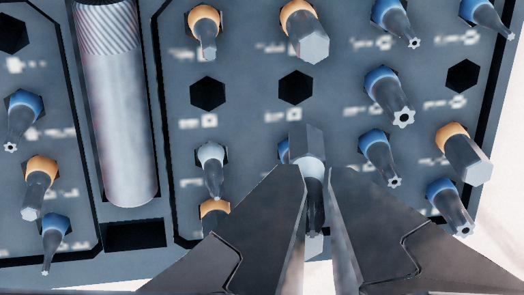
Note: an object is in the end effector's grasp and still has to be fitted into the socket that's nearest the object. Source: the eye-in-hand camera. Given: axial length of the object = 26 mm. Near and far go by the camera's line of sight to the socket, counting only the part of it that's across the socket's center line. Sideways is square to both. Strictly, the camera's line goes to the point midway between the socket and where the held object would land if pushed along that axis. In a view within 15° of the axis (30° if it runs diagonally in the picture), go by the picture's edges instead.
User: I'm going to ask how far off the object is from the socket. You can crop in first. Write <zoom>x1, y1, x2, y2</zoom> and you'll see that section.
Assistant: <zoom>200, 30, 440, 270</zoom>
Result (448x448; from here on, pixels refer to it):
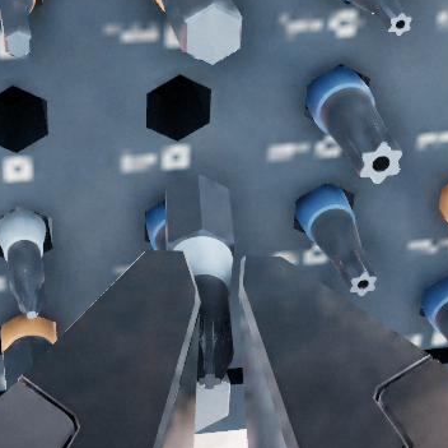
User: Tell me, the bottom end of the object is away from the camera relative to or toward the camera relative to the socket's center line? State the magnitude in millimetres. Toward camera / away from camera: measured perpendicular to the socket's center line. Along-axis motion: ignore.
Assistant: 4.2 mm away
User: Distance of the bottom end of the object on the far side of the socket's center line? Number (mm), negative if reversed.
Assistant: +4.2
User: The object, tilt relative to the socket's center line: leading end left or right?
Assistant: right
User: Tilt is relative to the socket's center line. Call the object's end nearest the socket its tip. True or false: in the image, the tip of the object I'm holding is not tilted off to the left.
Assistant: True
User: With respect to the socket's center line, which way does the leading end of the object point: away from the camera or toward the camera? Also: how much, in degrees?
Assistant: 2 degrees toward
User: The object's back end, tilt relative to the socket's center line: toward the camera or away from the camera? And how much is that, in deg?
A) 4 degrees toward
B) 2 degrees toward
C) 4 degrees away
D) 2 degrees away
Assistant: D
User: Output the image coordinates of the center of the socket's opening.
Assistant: [179, 108]
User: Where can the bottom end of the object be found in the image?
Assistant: [196, 199]
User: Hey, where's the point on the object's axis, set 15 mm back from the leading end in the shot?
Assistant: [203, 297]
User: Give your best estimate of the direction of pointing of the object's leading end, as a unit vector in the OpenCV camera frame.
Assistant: [0.01, -0.62, 0.78]
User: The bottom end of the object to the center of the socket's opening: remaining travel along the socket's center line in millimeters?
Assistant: 11.4 mm
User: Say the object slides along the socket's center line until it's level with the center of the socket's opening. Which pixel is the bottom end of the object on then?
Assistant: [175, 145]
